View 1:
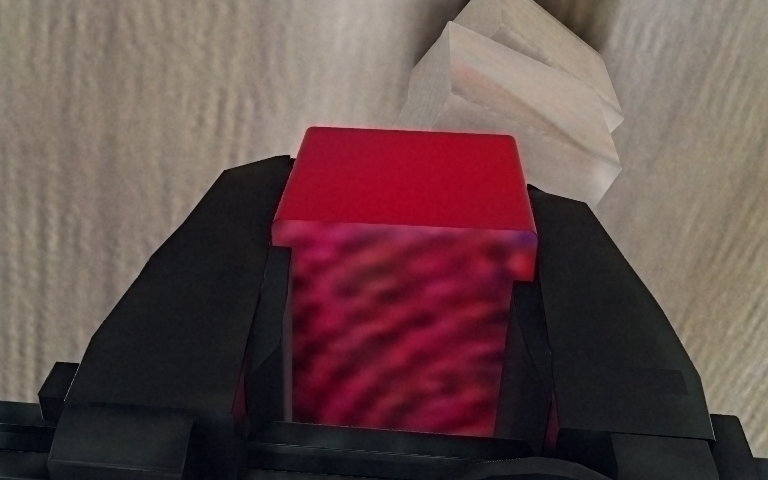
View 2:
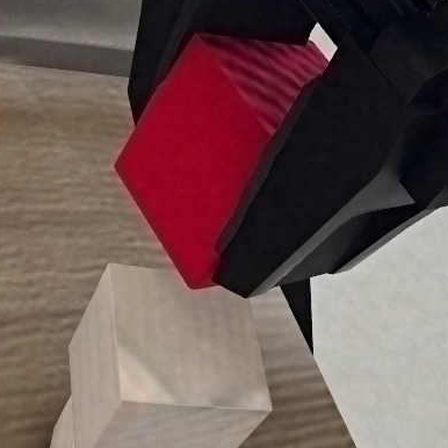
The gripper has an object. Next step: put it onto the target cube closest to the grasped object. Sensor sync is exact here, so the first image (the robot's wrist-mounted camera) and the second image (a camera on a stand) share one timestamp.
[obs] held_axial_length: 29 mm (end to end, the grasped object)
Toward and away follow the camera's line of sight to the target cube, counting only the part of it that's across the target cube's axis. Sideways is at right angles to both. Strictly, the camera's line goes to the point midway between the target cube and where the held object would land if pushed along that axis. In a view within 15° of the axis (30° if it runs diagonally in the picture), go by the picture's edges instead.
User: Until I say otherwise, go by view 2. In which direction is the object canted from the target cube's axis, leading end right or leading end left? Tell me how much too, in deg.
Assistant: 3° left
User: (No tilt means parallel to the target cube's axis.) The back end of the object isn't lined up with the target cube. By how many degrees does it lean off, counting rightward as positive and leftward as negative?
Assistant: +3°
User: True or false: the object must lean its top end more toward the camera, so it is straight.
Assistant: True
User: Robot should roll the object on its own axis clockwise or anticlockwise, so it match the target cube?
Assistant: clockwise
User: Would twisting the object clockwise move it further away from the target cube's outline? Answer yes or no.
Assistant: No
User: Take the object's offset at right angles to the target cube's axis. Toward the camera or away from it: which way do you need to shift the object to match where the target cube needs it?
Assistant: Toward
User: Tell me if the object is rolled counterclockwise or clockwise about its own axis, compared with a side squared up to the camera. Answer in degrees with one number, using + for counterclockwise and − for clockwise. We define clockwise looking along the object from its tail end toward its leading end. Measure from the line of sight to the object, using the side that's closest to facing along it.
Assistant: -33
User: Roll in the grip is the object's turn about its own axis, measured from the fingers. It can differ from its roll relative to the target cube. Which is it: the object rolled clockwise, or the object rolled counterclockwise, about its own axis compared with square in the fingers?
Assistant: Counterclockwise
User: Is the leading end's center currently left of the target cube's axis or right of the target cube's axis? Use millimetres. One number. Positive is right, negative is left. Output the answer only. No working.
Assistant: -8.2
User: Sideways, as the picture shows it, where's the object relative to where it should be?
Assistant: Too far left
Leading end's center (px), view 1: [406, 225]
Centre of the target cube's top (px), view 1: [493, 205]
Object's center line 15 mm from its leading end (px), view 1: [403, 278]
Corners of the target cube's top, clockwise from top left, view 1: [451, 90], [625, 168], [529, 304], [369, 239]
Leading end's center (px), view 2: [210, 219]
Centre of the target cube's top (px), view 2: [190, 334]
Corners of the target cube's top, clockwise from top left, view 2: [107, 259], [247, 280], [275, 410], [121, 399]
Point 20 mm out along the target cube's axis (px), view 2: [235, 268]
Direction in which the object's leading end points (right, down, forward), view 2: [-0.48, 0.58, 0.66]
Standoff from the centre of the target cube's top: 15.6 mm
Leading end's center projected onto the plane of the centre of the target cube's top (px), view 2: [179, 271]
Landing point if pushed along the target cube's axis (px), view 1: [409, 171]
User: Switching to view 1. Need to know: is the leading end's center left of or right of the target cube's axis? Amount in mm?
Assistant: 13.0 mm left
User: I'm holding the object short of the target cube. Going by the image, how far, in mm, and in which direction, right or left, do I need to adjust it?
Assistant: 13.0 mm, right
